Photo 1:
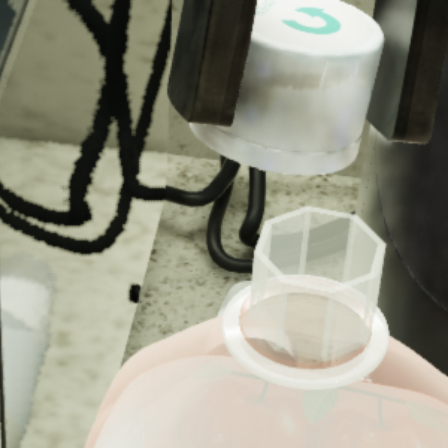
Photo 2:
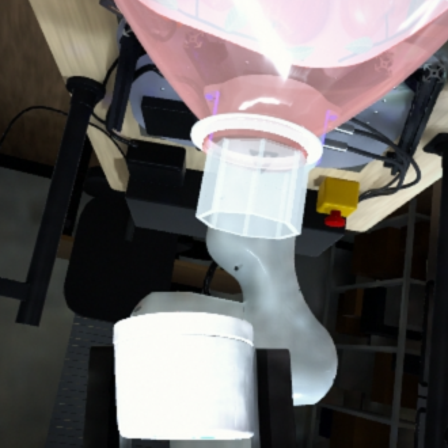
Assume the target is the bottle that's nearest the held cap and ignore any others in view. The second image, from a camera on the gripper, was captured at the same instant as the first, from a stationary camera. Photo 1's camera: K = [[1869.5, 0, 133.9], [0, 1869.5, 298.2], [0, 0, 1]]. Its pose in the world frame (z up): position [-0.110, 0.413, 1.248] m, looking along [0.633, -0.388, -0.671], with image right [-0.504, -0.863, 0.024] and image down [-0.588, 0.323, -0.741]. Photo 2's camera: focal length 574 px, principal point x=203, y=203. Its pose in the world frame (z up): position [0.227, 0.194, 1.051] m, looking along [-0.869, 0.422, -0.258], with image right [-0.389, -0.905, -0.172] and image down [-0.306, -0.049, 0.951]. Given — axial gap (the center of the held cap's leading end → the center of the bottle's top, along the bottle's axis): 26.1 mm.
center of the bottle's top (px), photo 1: x=320, y=248
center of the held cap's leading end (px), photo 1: x=272, y=135
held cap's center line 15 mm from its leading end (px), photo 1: x=290, y=59
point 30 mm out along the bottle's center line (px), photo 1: x=336, y=120
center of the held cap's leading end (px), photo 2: x=183, y=327
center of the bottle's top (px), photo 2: x=248, y=225
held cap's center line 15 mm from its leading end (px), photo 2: x=182, y=397
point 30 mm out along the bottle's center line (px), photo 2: x=228, y=353
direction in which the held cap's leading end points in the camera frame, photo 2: [0.00, -0.91, 0.41]
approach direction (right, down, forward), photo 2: [0.17, -0.95, 0.26]
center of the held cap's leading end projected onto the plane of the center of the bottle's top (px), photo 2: x=203, y=216
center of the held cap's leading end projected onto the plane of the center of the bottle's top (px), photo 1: x=262, y=245

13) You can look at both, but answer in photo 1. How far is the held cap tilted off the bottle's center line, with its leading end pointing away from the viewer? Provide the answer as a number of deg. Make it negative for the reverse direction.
-12

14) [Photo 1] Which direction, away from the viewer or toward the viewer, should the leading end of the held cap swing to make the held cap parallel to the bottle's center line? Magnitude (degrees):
12° away

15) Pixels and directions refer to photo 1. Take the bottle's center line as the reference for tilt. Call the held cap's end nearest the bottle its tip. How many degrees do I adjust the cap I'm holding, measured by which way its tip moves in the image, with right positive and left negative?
7°

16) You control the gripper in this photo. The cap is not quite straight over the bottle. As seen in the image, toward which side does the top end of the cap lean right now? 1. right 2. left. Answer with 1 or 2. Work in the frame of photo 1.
1

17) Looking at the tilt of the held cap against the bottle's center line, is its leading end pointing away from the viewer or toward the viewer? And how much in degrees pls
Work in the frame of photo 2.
9° away

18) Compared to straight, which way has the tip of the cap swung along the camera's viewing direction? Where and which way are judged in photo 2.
Away from the camera

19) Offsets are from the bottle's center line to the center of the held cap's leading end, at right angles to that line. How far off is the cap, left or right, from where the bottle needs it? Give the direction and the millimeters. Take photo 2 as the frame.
10.9 mm left

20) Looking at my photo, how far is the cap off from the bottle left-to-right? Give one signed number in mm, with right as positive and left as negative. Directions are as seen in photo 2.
-10.9 mm
